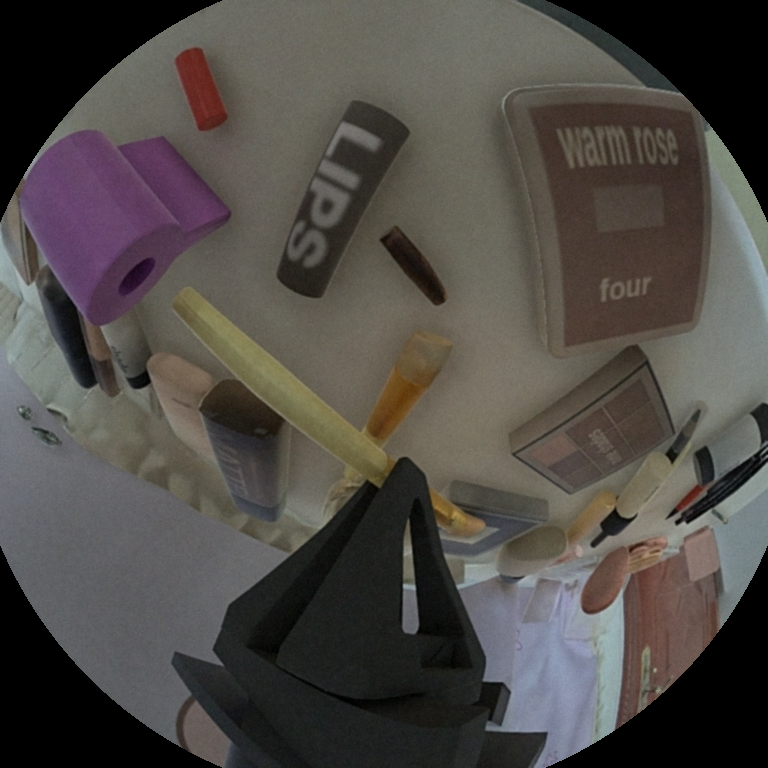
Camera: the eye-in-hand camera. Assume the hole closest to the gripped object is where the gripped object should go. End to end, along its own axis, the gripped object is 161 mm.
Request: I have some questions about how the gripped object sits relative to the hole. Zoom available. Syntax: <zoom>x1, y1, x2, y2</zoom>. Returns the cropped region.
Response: <zoom>70, 170, 280, 380</zoom>
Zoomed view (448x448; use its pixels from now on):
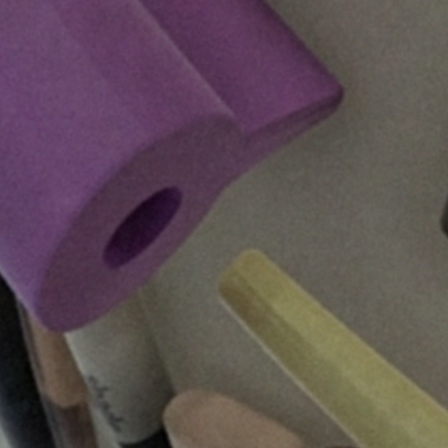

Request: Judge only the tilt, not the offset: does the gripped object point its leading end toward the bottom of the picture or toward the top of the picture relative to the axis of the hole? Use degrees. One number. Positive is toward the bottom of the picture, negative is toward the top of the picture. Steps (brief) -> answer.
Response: Leading end at (232, 268)
30 mm back along its center line: (407, 429)
If it were straight, that would be at (400, 440)
The difference has a component of 13.4 px toward the top of the picture
At about 8.06 px/mm, that's 13.4 / 8.06 = 1.7 mm
Its tail end leans asin(1.7 / 30) = 3° that way, so its leading end points toward the bottom of the picture
=> 3

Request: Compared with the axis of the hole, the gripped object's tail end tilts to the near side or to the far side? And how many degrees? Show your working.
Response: If it were straight, the gripped object would be seen about 76° from end-on
It's seen about 78° from end-on
Its tail end leans 78 - 76 = 2° to the far side, so its leading end points to the near side
=> Far side, 2 deg

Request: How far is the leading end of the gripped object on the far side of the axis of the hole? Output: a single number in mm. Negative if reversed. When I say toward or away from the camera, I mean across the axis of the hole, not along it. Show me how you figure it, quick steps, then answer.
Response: Leading end at (232, 268), hole at (142, 227)
Gap along the axis ≈ 11.2 mm
Pushed straight in, it lands at (177, 205)
Its miss has a component of 9.3 px to the far side
Scale that way ≈ 2.93 px/mm
Offset = 9.3 / 2.93 = 3.2 mm
=> 3.2
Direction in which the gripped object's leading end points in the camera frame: [-0.61, -0.62, -0.50]
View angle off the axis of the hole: 67 deg
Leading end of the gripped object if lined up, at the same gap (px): (199, 293)
